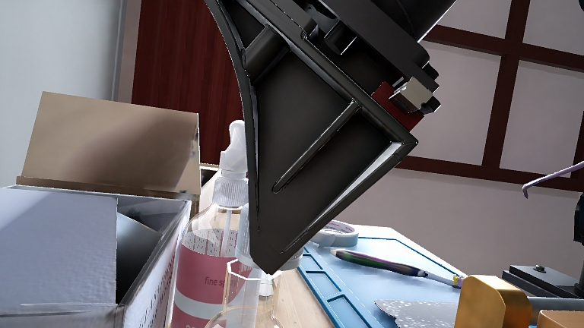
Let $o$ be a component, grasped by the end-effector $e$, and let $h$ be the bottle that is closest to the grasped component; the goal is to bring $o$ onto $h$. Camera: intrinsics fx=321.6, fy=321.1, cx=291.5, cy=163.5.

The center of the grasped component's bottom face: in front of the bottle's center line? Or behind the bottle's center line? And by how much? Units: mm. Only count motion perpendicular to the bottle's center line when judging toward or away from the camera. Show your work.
Leading end at [268, 257], bottle at [253, 267]
Gap along the axis ≈ 6.0 mm
Pushed straight on, it lands at [266, 269]
Its miss has a component of 0.4 px away from the viewer
Scale that way ≈ 0.85 px/mm
Offset = 0.4 / 0.85 = 0.5 mm
Answer: 0.5 mm behind

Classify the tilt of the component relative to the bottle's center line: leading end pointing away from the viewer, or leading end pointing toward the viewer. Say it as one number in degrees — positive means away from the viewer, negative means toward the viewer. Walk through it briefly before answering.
Leading end at [268, 257]
10 mm back along its center line: [271, 236]
If it were straight, that would be at [271, 236]
The difference has a component of 0.0 px away from the viewer
At about 0.64 px/mm, that's 0.0 / 0.64 = 0.0 mm
Its tail end leans asin(0.0 / 10) = 0° that way
Answer: 0

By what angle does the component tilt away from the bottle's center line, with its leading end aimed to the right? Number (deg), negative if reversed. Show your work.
Leading end at [268, 257]
10 mm back along its center line: [271, 236]
If it were straight, that would be at [271, 236]
The difference has a component of 0.1 px to the right
At about 2.11 px/mm, that's 0.1 / 2.11 = 0.0 mm
Its tail end leans asin(0.0 / 10) = 0° that way
Answer: 0
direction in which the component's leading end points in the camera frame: [-0.14, 0.99, 0.07]
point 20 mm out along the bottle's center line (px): [259, 227]
